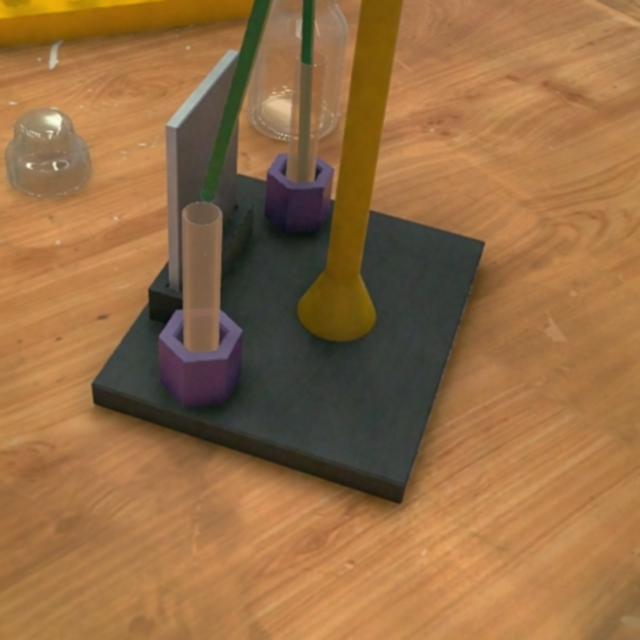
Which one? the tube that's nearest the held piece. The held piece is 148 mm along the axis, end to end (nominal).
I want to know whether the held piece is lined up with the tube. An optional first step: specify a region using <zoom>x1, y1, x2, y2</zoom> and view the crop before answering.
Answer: <zoom>140, 110, 300, 270</zoom>
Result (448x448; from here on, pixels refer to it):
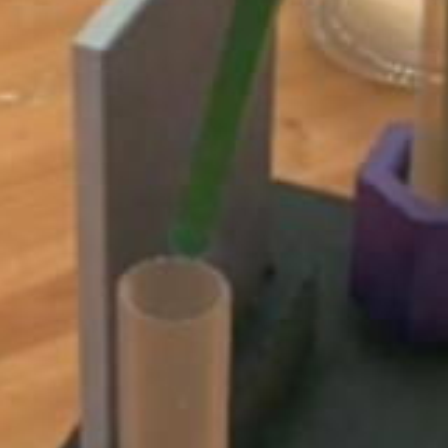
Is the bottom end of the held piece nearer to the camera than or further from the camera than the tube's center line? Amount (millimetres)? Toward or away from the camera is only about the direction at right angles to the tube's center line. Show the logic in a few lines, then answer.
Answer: Lower end at [186, 252], tube at [173, 289]
Gap along the axis ≈ 3.7 mm
Pushed straight in, it lands at [186, 278]
Its miss has a component of 11.5 px further from the camera
Scale that way ≈ 5.55 px/mm
Offset = 11.5 / 5.55 = 2.1 mm
So: further, 2.1 mm
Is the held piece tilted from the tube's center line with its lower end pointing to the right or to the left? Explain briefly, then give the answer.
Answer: Lower end at [186, 252]
30 mm back along its center line: [242, 57]
If it were straight, that would be at [189, 22]
The difference has a component of 53.0 px to the right
At about 9.72 px/mm, that's 53.0 / 9.72 = 5.5 mm
Its tail end leans asin(5.5 / 30) = 11° that way, so its lower end points to the left
So: left
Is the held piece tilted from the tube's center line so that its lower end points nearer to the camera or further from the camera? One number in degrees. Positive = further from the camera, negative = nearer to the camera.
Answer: +9
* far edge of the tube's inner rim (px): [174, 260]
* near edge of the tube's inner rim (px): [173, 319]
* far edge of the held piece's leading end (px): [187, 238]
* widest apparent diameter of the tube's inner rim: 95 px
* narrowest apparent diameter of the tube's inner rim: 59 px
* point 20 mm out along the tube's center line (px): [174, 142]
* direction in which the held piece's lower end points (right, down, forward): [-0.28, 0.57, 0.77]
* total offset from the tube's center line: 2.5 mm
